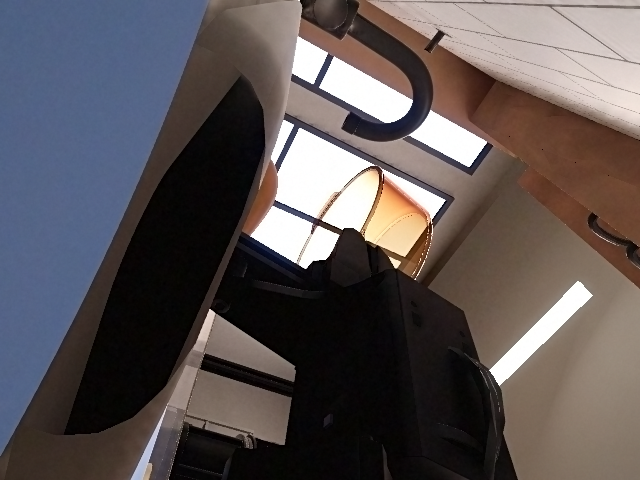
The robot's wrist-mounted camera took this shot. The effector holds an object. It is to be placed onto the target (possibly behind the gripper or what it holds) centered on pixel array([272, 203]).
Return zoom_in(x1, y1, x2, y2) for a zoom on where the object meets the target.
zoom_in(170, 70, 430, 330)
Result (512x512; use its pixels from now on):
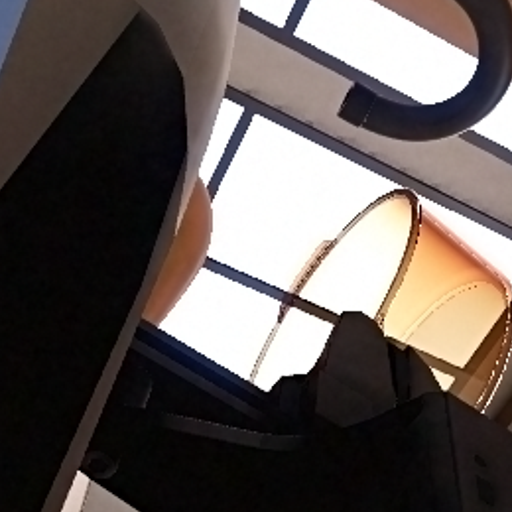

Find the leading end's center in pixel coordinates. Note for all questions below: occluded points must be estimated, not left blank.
(318, 317)

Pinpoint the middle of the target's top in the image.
(201, 263)

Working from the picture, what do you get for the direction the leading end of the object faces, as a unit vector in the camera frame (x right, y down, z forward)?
[-0.82, -0.51, -0.25]

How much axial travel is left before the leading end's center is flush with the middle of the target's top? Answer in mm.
34 mm

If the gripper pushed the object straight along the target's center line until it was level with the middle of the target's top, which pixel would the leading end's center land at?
(204, 267)

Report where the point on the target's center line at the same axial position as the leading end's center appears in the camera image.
(310, 311)

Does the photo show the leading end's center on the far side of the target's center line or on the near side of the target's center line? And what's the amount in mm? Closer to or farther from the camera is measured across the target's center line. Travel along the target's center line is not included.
Hard to tell from this view: somewhere between 23 mm to the near side and 3 mm to the near side. A closer look or another angle would help.

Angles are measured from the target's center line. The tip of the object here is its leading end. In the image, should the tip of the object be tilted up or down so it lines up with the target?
down

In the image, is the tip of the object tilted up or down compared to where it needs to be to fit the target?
up
